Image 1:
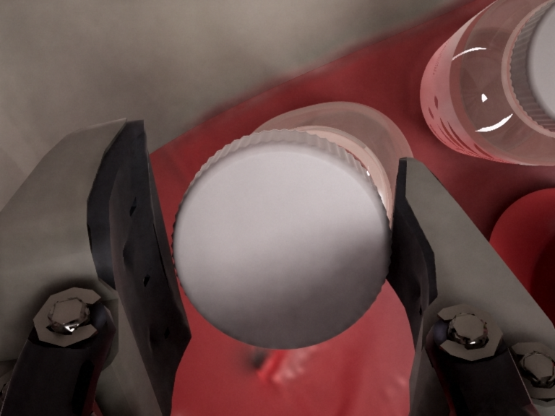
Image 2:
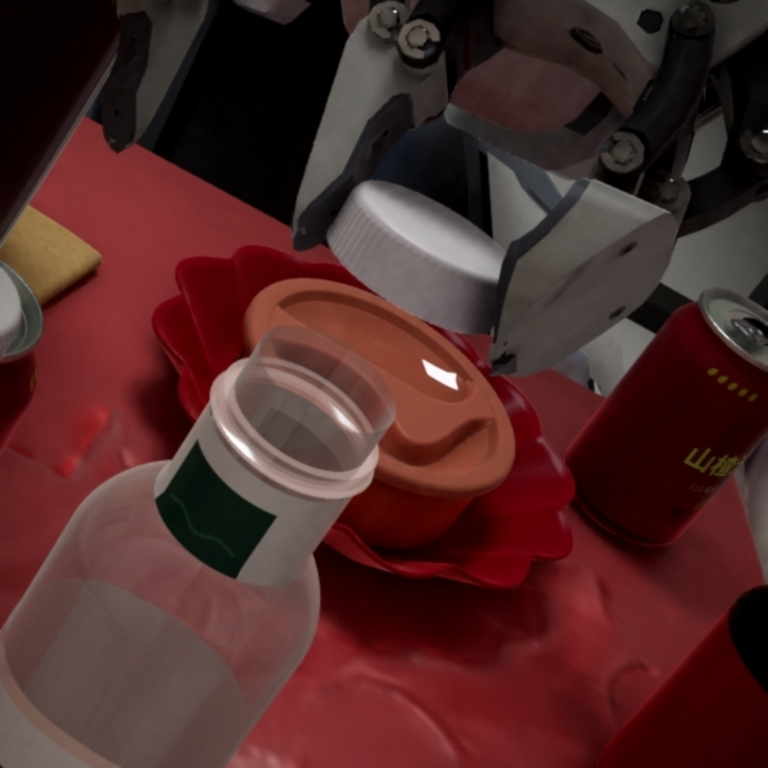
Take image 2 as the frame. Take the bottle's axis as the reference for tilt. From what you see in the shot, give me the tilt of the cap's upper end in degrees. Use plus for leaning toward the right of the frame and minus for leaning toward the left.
-3°
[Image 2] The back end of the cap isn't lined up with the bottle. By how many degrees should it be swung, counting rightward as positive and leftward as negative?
+3°
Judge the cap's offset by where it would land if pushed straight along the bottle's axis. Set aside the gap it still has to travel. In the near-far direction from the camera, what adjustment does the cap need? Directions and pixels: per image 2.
Move it farther from the camera.
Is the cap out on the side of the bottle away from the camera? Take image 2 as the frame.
No
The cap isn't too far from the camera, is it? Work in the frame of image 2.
No, it isn't.
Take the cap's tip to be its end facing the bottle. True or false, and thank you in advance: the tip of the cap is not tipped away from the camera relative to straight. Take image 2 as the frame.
True
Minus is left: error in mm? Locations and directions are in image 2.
2.8 mm
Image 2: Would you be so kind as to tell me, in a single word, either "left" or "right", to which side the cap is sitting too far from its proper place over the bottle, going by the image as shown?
right
